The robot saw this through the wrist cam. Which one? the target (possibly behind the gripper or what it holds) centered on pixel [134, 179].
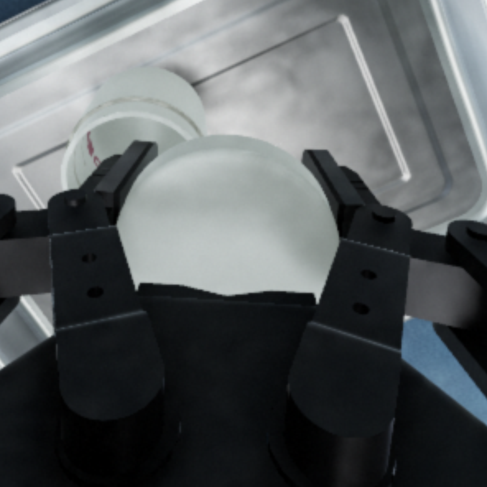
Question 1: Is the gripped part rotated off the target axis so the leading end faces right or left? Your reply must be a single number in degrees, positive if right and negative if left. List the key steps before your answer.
Leading end at (226, 232)
10 mm back along its center line: (225, 256)
If it were straight, that would be at (228, 259)
The difference has a component of 3.7 px left
At about 4.27 px/mm, that's 3.7 / 4.27 = 0.9 mm
Its rear end leans asin(0.9 / 10) = 5° that way, so its leading end points right
=> 5
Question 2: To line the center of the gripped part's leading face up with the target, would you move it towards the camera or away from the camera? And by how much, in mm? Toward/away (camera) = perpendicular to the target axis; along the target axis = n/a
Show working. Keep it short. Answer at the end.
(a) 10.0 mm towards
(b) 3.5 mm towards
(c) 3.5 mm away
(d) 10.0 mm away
Leading end at (226, 232), target at (134, 179)
Gap along the axis ≈ 29.8 mm
Pushed straight on, it lands at (220, 174)
Its miss has a component of 10.1 px towards the camera
Scale that way ≈ 2.88 px/mm
Offset = 10.1 / 2.88 = 3.5 mm
=> c
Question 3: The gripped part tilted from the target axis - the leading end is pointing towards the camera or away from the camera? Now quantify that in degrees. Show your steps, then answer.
If it were straight, the gripped part would be seen about 36° from end-on
It's seen about 32° from end-on
Its rear end leans 36 - 32 = 4° towards the camera, so its leading end points away from the camera
=> away, 4 degrees
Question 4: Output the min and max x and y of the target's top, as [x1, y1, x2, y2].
[60, 111, 207, 241]
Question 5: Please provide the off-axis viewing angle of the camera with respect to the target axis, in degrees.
30 degrees
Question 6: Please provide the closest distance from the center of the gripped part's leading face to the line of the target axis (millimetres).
26.6 mm
